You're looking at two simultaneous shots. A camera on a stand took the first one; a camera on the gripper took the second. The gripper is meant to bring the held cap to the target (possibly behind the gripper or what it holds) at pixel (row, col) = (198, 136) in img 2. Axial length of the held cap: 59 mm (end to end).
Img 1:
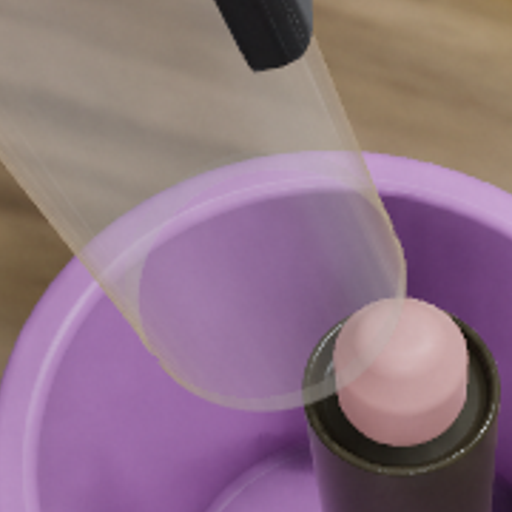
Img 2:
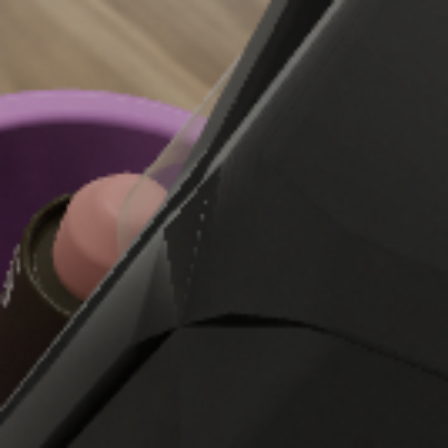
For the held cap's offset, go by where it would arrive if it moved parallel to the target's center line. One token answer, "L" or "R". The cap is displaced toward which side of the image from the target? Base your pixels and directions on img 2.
R
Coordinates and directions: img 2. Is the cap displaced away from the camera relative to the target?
No
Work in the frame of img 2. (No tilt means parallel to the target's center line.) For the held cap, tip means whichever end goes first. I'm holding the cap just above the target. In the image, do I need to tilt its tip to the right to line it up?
Yes
